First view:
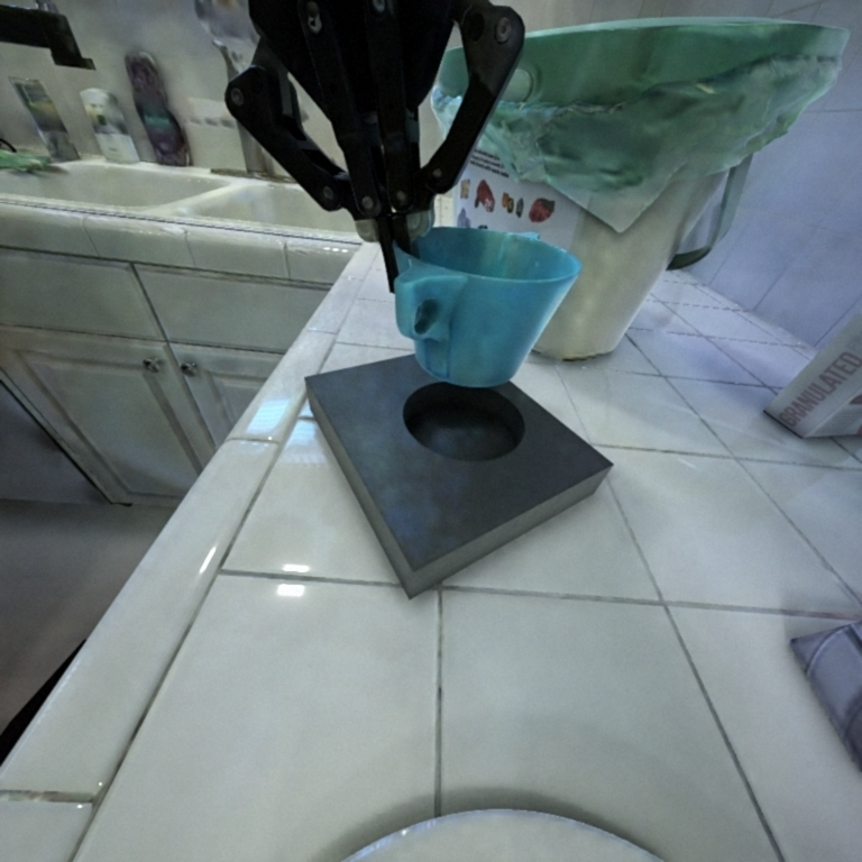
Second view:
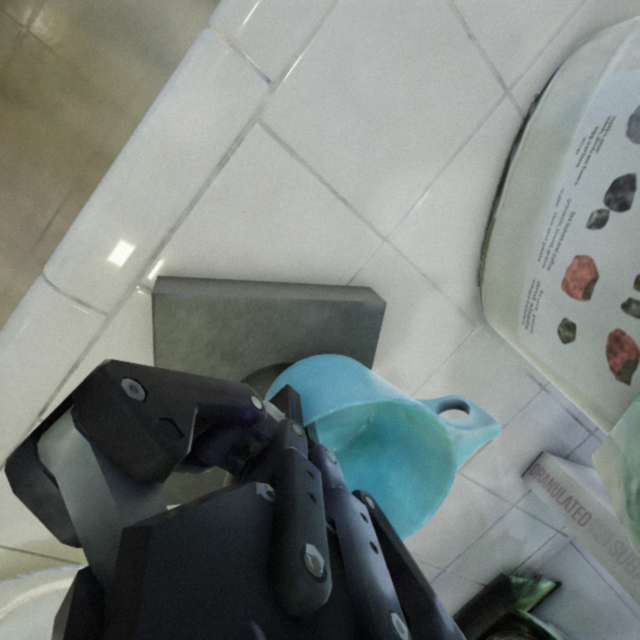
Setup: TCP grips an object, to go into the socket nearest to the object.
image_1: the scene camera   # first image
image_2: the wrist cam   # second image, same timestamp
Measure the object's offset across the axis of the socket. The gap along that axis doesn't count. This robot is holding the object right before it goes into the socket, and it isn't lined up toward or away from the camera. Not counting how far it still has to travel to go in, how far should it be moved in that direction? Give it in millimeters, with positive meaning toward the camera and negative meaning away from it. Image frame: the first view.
+29.2 mm
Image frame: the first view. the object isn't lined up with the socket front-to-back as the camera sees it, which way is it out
back, away from the camera
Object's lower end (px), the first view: (466, 359)
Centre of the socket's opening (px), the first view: (463, 415)
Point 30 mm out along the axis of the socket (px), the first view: (472, 375)
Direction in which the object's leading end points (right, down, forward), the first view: [-0.10, 0.74, 0.67]
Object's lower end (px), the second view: (319, 402)
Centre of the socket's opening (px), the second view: (282, 414)
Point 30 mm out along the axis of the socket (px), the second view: (291, 446)
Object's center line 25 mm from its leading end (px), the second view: (332, 431)
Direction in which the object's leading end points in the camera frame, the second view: [-0.26, -0.42, 0.87]
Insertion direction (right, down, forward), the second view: [-0.25, -0.42, 0.87]
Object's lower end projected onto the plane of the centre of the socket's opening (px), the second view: (310, 380)
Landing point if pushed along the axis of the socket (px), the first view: (460, 388)
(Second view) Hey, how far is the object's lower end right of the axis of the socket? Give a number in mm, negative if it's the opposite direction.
23.8
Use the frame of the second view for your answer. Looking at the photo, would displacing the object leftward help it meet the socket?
Yes
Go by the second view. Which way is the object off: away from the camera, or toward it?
toward
